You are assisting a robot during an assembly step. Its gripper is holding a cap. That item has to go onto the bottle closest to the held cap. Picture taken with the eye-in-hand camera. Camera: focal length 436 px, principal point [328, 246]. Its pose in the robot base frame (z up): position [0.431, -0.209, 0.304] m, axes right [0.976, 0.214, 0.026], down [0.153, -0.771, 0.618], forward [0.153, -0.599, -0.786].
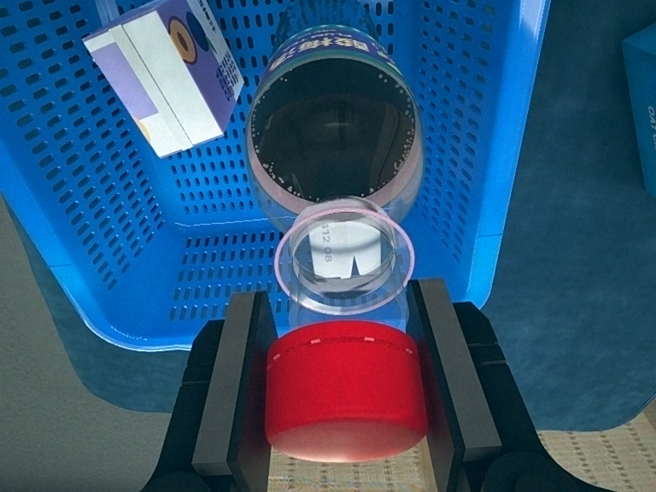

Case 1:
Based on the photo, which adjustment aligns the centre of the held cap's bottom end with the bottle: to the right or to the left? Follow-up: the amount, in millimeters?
right, 2 mm
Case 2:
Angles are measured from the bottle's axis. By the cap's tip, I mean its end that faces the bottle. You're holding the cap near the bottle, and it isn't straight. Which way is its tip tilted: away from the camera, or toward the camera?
toward
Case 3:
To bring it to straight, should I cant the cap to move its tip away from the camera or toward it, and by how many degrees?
Tip away from the camera, 13°
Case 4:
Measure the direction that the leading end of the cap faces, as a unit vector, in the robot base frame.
[-0.05, 0.21, -0.98]
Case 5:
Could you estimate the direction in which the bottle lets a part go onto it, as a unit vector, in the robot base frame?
[0.00, 0.00, -1.00]
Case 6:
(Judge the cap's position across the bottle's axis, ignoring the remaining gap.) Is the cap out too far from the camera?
Yes
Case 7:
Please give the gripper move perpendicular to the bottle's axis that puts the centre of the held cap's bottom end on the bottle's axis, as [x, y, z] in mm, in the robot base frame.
[0.2, 6.0, 0.0]
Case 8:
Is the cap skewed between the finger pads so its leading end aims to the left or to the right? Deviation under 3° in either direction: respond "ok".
ok
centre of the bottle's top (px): [348, 319]
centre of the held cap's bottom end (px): [342, 356]
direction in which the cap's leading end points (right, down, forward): [-0.03, -0.78, 0.63]
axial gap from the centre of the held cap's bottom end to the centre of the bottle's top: 5 mm
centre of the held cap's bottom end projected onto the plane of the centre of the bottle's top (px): [341, 338]
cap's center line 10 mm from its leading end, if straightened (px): [345, 399]
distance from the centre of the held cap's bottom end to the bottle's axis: 6 mm
